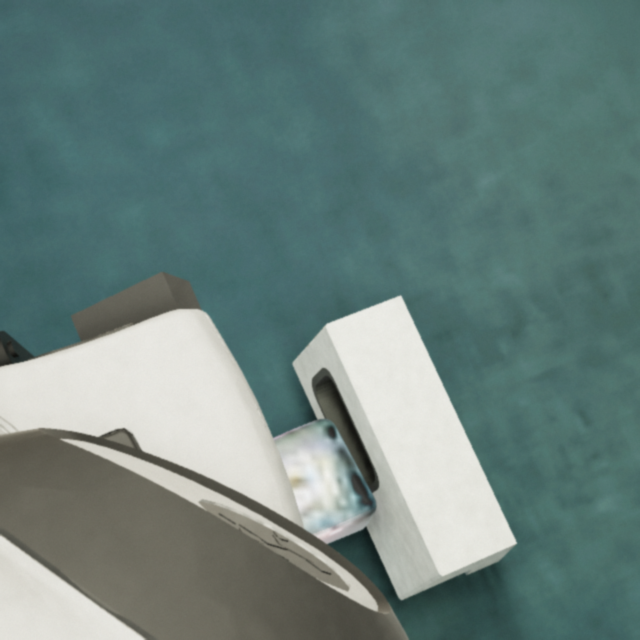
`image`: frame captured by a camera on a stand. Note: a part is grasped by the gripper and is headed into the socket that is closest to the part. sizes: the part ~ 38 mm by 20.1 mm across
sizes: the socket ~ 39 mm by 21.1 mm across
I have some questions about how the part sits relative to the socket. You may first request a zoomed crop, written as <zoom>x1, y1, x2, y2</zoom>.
<zoom>220, 340, 490, 610</zoom>
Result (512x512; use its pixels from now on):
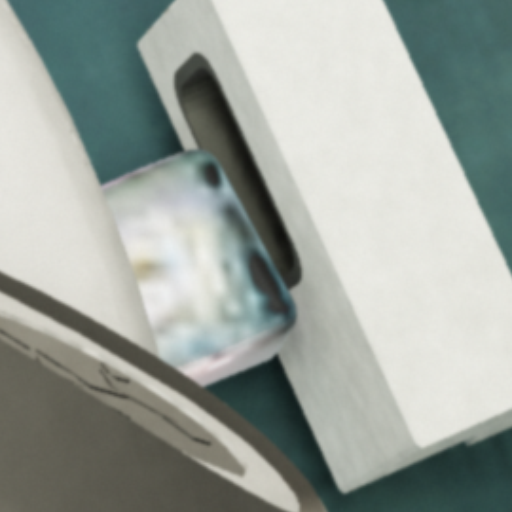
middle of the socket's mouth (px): (236, 175)
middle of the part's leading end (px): (250, 244)
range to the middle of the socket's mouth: 69.6 cm
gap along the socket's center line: 1.3 mm
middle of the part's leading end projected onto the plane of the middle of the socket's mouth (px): (256, 241)

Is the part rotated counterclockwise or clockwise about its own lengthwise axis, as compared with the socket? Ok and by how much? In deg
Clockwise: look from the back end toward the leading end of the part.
counterclockwise, 11.0°

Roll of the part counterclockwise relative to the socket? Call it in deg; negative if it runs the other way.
11.0

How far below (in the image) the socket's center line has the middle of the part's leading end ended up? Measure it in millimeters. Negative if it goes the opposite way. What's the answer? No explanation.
12.0

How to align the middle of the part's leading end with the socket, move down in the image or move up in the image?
up

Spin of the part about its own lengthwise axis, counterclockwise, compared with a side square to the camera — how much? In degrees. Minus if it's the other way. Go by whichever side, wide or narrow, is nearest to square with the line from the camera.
17.0

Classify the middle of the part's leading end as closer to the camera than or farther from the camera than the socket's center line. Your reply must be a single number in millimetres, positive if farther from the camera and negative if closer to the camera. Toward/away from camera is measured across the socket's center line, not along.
3.1

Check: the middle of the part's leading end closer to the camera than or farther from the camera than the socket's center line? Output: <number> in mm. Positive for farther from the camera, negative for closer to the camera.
3.1
